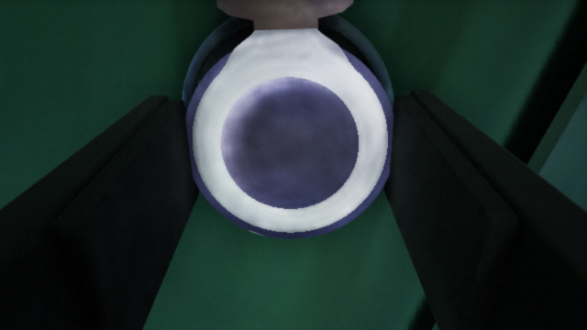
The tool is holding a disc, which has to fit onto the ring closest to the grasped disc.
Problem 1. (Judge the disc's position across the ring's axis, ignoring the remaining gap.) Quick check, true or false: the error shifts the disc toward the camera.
True
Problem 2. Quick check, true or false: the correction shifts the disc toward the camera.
False
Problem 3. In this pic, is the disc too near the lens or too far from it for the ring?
Too near
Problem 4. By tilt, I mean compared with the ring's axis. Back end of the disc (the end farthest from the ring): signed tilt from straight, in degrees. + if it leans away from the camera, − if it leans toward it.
-5°
